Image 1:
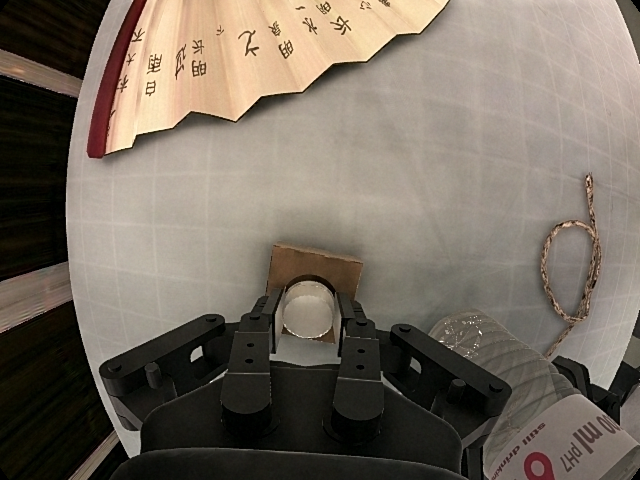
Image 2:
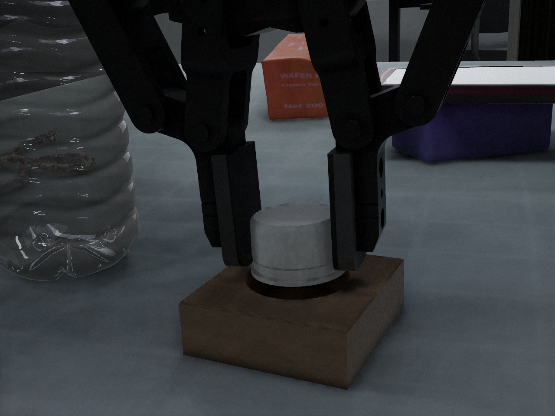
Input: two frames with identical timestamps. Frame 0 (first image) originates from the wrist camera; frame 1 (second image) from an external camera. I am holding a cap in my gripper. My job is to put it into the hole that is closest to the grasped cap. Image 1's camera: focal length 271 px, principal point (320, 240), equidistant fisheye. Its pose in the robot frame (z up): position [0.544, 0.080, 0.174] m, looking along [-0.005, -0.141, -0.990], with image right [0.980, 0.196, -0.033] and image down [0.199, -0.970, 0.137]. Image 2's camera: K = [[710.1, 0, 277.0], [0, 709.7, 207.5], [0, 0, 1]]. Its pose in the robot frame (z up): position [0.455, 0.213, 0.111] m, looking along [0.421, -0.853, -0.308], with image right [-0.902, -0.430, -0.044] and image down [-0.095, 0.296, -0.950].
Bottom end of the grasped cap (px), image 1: (309, 305)
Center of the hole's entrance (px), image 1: (310, 301)
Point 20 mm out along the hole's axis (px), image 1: (307, 314)
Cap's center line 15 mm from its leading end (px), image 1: (308, 315)
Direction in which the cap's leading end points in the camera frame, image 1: [-0.01, -0.15, 0.99]
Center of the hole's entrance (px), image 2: (297, 276)
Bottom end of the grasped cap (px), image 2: (298, 267)
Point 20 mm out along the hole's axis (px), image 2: (295, 218)
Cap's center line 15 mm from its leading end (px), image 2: (295, 224)
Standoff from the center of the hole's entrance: 2.5 mm
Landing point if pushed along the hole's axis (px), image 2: (299, 274)
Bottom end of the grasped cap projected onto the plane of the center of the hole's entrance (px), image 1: (309, 303)
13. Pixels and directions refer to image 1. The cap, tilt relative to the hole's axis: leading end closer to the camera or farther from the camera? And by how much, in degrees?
Closer, 0.4 degrees
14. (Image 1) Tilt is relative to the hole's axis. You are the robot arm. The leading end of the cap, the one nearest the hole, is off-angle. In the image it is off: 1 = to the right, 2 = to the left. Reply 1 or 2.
2
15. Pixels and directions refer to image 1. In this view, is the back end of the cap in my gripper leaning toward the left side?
No
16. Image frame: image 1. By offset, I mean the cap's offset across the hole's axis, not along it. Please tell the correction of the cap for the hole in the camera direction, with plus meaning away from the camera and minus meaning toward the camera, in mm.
-1.6 mm
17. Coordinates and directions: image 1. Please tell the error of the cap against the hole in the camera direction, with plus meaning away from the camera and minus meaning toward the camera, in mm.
+1.6 mm
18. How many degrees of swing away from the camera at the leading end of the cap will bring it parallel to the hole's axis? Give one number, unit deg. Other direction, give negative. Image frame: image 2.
1.3
